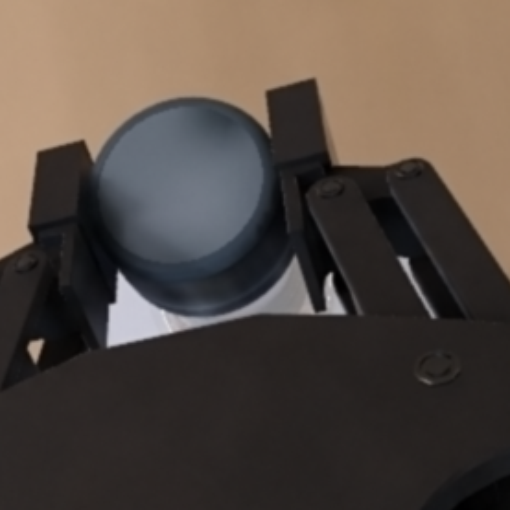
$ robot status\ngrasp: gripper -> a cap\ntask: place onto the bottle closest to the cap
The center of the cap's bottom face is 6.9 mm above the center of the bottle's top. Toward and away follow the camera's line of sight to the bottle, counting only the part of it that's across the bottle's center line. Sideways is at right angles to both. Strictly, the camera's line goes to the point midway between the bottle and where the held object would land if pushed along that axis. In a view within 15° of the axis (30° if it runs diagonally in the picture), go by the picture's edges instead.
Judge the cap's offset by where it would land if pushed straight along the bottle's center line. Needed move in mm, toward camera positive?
2.4 mm
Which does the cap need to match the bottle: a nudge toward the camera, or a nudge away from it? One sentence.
It needs a nudge toward the camera.
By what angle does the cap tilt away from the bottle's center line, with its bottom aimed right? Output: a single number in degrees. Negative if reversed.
1
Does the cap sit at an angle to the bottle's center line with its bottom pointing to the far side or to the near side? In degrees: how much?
near side, 3°
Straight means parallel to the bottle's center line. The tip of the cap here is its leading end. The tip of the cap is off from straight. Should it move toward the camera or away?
away
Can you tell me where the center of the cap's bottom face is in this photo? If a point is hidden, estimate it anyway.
(207, 227)
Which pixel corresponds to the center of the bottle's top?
(223, 252)
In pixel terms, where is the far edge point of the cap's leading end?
(166, 154)
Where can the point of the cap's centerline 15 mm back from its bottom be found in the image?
(183, 190)
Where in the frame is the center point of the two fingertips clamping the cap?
(188, 164)
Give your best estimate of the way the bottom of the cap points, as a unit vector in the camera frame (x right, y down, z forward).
[0.31, 0.35, 0.88]
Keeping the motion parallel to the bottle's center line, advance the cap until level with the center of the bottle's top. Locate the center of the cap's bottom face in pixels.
(215, 241)
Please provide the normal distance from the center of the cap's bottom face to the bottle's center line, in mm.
2.4 mm
